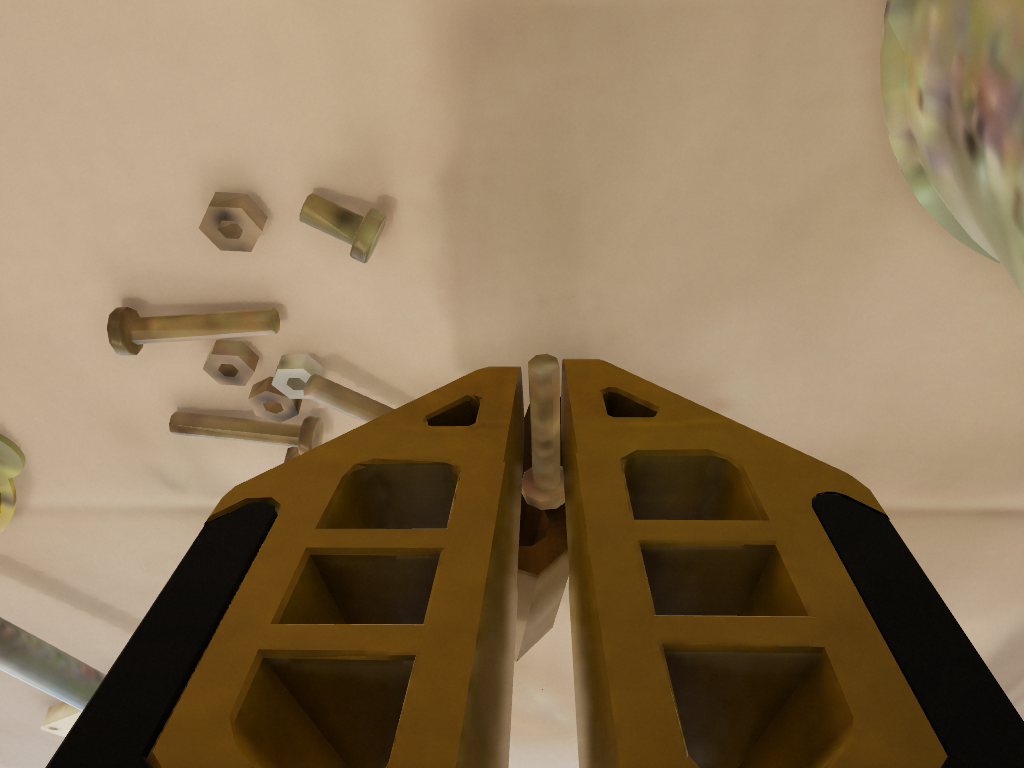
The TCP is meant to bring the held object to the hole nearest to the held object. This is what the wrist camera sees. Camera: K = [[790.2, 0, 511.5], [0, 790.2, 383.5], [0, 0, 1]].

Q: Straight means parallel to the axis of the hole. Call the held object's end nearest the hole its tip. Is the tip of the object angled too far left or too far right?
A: Too far right
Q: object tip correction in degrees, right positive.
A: -9
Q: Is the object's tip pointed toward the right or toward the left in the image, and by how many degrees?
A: Toward the right, 9°
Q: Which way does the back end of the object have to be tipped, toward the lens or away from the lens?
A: Toward the lens
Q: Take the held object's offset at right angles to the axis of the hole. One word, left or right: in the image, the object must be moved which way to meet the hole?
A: left
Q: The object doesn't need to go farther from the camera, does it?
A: No, it doesn't.
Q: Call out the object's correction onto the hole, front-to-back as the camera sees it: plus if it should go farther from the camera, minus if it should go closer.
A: -3.9 mm
